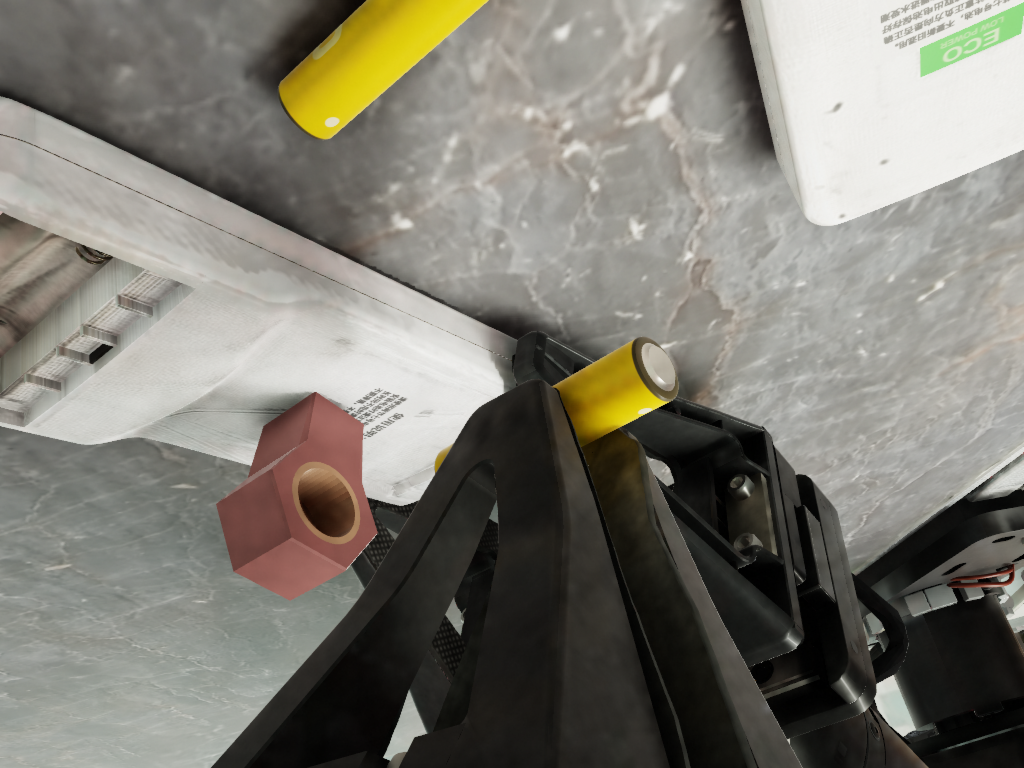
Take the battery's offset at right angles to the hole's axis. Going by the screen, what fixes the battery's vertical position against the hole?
Bring it higher
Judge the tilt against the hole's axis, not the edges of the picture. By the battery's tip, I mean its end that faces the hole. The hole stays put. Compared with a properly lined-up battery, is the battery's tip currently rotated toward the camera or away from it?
The tip is rotated 7° away from the camera.
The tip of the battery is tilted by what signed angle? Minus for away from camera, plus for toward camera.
-7°
